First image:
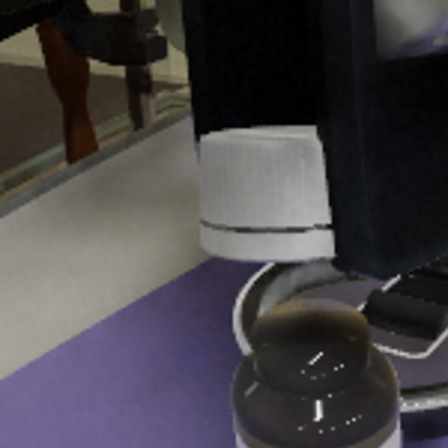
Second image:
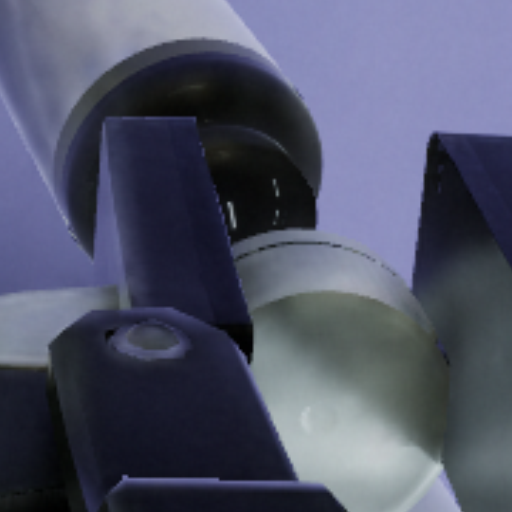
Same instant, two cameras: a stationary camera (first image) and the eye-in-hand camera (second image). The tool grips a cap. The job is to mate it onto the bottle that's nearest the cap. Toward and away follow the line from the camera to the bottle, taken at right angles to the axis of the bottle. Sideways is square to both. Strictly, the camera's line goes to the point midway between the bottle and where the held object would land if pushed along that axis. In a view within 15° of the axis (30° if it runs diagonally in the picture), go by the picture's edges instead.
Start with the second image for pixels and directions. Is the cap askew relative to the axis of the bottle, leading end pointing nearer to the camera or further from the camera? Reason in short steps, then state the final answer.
If it were straight, the cap would be seen about 39° from end-on
It's seen about 24° from end-on
Its back end leans 39 - 24 = 15° nearer to the camera, so its leading end points further from the camera
Answer: Further
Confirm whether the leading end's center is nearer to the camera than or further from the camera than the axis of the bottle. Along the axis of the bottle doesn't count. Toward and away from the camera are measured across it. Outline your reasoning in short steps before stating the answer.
The second image: leading end at [291, 353], bottle at [228, 232]
The first image: leading end at [289, 242], bottle at [309, 329]
Let g be the gap along the axis, d the offset away from the second image's camera, and s the offset to the right in the second image
s ≈ -1.0 mm
In the second image it looks 10.9 mm out along the axis: 0.58 g + 0.82 d = 10.9
In the first image it looks 10.7 mm out along the axis: 0.83 g - 0.53 d - 0.16 s = 10.7
Solving: g = 14.6 mm, d = 3.0 mm
Answer: Further
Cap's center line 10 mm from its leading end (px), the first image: [286, 160]
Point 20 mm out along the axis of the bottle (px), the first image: [301, 193]
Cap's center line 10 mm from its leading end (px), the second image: [312, 402]
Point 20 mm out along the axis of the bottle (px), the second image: [308, 357]
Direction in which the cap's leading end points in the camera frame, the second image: [0.01, -0.29, 0.96]
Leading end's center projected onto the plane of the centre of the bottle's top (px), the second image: [234, 262]
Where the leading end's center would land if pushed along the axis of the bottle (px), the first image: [297, 341]
